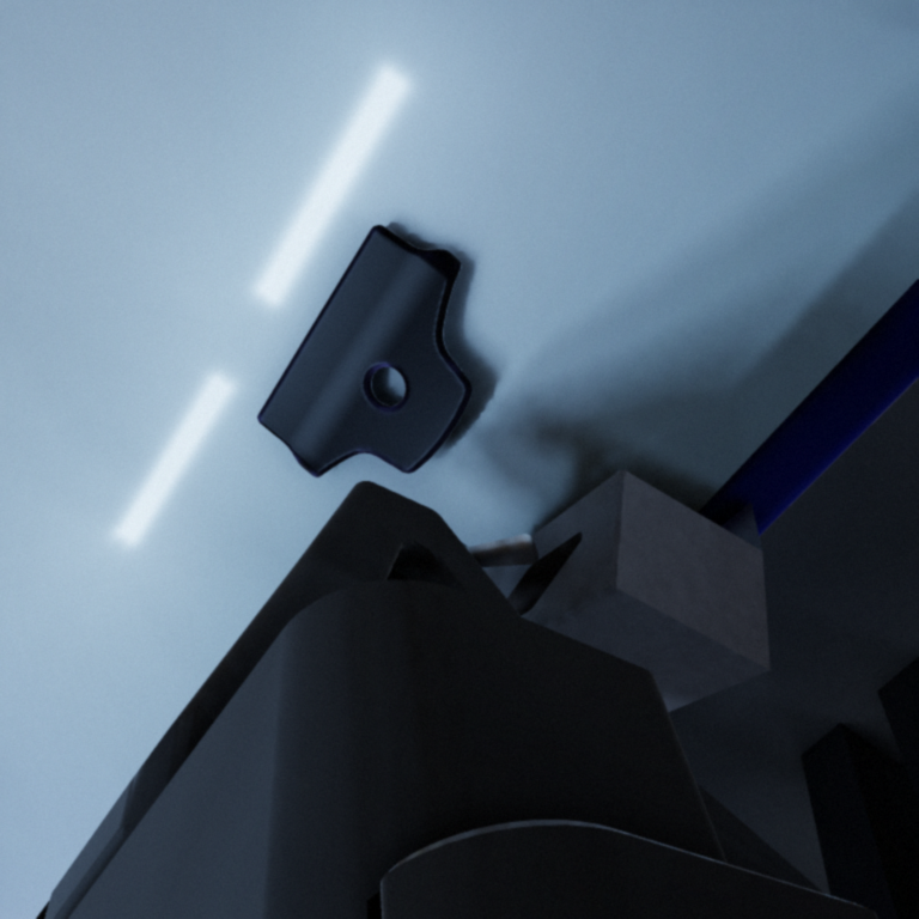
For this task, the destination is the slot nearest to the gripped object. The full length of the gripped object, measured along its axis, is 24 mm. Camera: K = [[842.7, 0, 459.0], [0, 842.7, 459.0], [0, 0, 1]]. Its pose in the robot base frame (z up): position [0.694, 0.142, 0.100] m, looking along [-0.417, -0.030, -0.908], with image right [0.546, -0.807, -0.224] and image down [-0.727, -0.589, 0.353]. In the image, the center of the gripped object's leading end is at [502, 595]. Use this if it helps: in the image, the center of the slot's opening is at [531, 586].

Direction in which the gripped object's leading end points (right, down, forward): [0.83, 0.49, 0.26]
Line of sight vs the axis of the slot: 65°
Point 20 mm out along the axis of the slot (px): [419, 529]
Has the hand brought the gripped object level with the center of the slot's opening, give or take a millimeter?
Yes
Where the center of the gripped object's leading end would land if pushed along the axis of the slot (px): [506, 596]
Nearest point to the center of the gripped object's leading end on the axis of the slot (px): [527, 584]
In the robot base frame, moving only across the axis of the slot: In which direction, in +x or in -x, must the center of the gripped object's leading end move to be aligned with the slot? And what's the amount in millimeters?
+x, 6.2 mm
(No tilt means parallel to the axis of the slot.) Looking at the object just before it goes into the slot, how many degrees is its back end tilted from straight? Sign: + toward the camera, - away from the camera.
-2°
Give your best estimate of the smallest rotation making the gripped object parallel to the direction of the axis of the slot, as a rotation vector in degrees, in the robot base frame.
[2, 0, 1]
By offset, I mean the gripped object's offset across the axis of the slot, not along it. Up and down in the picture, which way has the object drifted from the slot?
Down
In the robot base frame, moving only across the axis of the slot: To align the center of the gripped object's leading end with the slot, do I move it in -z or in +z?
+z
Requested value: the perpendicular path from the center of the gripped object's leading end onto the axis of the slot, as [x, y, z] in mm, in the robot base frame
[6.2, -1.1, 3.8]
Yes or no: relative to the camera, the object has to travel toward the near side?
Yes
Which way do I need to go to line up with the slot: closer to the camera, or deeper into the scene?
Closer to the camera.
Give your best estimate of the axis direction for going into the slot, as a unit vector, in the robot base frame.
[0.00, -0.96, -0.29]
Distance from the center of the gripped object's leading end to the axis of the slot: 7.4 mm
